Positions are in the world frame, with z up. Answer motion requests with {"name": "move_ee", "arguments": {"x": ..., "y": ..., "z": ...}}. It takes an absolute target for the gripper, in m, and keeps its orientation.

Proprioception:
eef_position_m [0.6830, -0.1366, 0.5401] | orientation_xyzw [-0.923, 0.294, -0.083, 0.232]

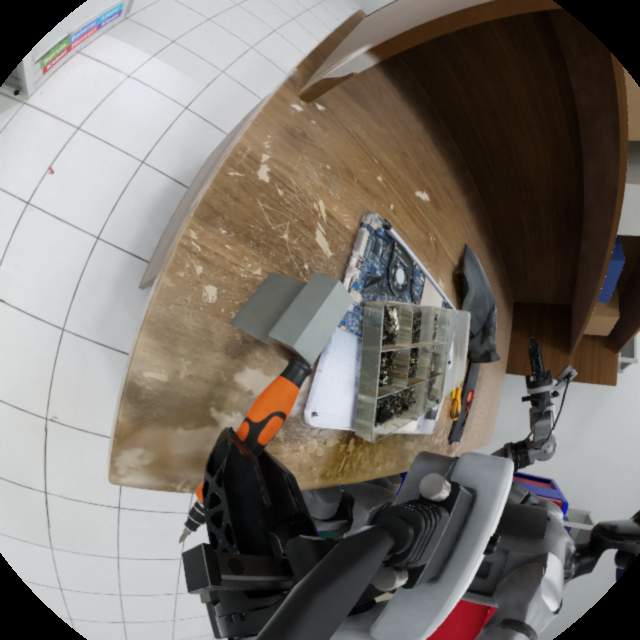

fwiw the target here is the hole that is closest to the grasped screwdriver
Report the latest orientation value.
[-0.923, 0.294, -0.083, 0.232]
